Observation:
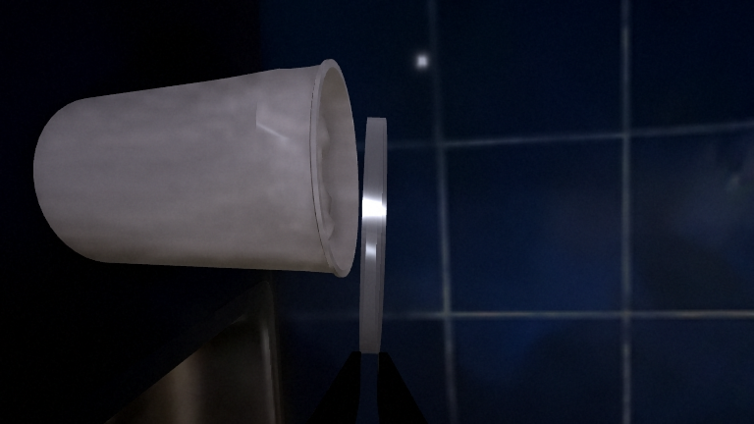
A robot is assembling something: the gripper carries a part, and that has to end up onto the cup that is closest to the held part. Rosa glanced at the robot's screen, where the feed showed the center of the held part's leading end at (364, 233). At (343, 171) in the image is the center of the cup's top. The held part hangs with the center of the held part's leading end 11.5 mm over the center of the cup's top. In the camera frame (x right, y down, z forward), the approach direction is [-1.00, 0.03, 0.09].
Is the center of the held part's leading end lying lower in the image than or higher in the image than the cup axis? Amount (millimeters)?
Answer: 32.6 mm lower

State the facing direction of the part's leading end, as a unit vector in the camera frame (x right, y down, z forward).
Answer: [-1.00, -0.03, -0.01]

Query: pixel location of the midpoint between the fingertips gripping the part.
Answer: (371, 356)

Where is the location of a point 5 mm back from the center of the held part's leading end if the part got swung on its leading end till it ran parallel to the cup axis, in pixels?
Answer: (374, 232)

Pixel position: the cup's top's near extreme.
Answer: (316, 160)

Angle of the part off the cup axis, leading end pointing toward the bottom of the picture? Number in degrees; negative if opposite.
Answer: -3.8

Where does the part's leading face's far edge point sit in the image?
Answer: (366, 224)

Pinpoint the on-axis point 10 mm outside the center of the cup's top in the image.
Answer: (361, 170)

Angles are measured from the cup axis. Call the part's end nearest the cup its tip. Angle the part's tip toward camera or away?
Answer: away

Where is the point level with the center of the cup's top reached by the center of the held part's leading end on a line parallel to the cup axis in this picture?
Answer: (342, 233)

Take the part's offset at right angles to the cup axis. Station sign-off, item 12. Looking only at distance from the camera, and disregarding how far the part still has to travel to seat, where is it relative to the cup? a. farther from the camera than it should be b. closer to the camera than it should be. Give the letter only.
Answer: b

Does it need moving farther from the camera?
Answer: Yes.

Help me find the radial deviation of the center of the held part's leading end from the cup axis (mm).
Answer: 33.9

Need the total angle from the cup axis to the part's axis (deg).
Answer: 7.1
